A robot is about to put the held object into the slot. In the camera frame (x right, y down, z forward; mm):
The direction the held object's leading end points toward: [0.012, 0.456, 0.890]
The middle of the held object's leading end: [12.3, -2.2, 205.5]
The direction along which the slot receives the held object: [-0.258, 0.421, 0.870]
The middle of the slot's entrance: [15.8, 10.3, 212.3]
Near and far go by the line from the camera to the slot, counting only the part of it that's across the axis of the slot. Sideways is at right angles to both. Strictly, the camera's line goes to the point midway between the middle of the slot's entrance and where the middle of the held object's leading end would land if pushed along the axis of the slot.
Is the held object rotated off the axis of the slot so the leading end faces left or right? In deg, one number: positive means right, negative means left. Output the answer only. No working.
13

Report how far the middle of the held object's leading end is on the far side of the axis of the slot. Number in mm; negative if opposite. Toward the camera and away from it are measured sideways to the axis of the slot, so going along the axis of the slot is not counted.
3.1

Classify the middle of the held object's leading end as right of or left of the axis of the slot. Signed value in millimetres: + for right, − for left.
-10.0
